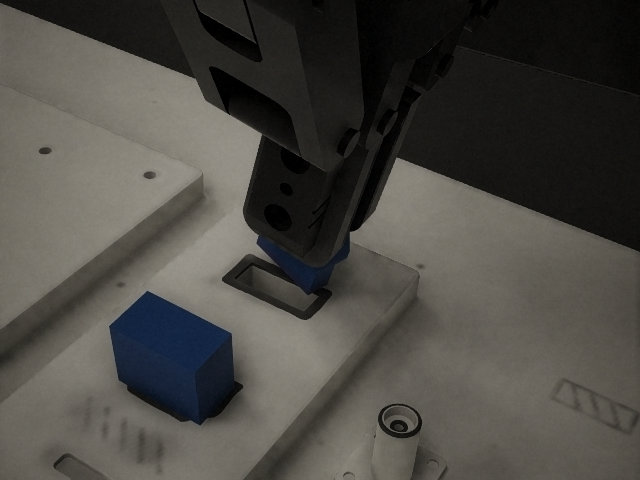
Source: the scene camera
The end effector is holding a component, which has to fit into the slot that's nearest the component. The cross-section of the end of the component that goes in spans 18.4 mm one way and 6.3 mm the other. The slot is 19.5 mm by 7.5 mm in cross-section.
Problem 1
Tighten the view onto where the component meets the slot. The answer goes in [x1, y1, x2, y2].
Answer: [210, 190, 390, 370]
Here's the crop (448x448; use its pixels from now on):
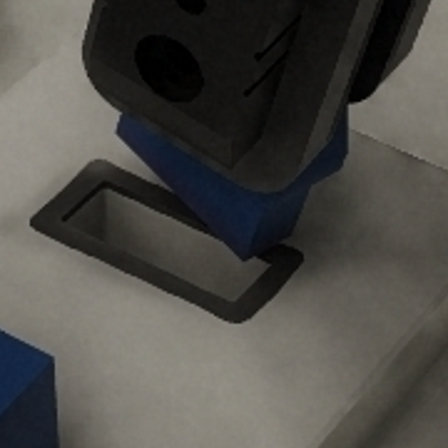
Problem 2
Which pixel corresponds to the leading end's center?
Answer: (202, 183)
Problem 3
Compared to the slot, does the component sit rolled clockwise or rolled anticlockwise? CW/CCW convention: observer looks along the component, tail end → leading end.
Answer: Clockwise
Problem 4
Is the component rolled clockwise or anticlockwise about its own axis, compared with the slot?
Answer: Clockwise
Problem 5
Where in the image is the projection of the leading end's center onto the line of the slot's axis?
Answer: (168, 215)
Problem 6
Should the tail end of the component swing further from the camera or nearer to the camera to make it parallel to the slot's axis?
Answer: Further
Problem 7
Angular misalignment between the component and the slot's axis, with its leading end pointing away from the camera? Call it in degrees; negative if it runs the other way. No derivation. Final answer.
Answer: 7
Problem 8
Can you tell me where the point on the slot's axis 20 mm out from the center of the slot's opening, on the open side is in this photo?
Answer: (174, 69)
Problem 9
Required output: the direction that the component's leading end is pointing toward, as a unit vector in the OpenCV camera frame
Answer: [-0.25, 0.67, 0.70]
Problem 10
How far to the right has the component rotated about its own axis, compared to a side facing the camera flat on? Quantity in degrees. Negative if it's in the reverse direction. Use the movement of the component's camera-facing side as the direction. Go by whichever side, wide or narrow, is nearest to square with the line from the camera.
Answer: -33
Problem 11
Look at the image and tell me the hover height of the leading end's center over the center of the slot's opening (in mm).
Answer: 3.0 mm
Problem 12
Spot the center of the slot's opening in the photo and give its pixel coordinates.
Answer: (167, 239)
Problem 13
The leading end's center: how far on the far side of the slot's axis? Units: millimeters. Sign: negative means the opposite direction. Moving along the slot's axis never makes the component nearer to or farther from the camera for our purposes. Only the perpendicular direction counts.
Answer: 4.7
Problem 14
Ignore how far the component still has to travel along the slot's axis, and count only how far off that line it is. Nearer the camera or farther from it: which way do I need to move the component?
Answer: Nearer the camera.
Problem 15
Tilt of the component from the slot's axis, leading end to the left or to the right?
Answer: Left
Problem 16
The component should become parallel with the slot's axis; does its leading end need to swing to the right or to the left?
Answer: Right
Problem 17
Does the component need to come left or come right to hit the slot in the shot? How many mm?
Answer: Left, 3.0 mm
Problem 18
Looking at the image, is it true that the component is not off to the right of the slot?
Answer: No
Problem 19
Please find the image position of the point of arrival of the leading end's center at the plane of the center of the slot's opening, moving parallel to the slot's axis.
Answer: (201, 207)
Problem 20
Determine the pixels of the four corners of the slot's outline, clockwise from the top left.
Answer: (57, 220), (104, 178), (277, 258), (233, 304)
